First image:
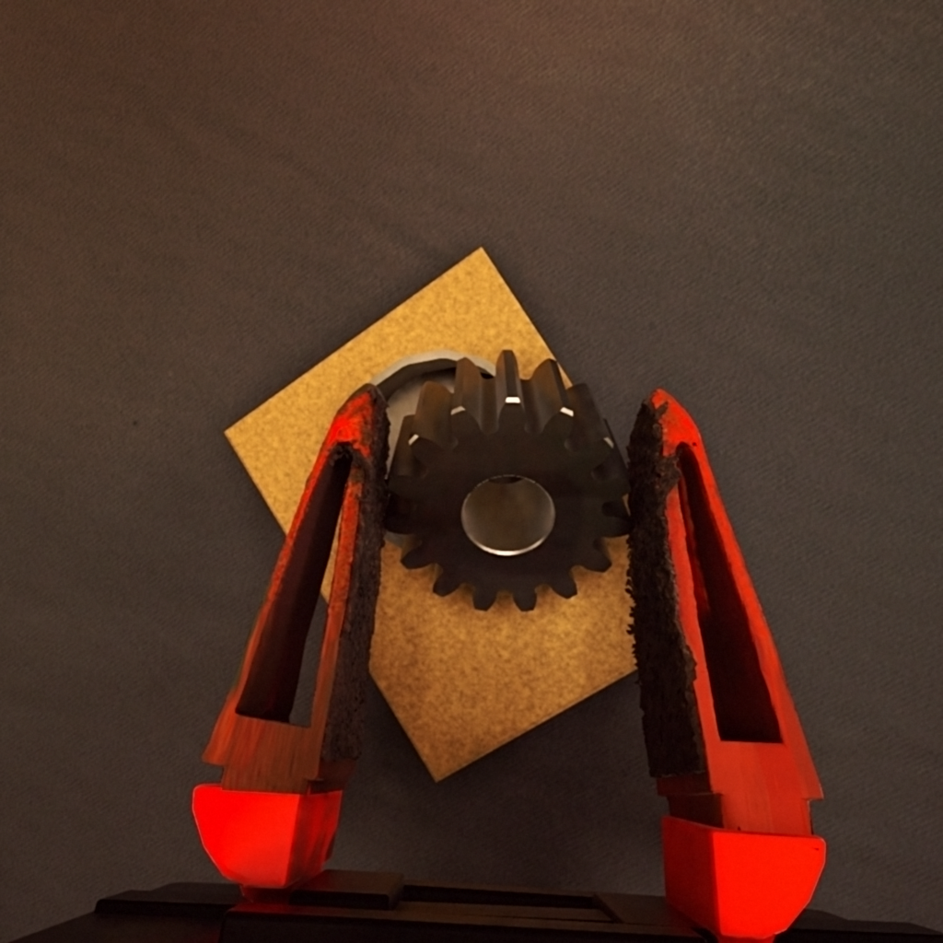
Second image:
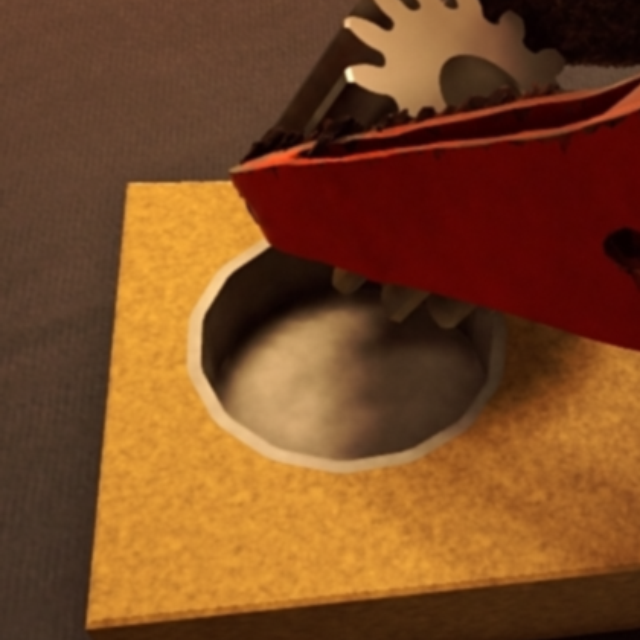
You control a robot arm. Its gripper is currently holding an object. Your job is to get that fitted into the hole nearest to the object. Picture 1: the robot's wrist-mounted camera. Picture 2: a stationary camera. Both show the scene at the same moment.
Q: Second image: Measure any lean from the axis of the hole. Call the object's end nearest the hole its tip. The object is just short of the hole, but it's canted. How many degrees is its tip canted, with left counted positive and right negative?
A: +27.4°
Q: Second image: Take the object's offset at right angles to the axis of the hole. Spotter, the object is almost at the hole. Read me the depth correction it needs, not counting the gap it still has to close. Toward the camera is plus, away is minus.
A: +14.7 mm
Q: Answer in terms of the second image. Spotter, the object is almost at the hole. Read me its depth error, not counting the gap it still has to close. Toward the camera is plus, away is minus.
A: -14.7 mm
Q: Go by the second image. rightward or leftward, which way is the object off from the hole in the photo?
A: rightward
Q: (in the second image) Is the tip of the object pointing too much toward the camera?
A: No
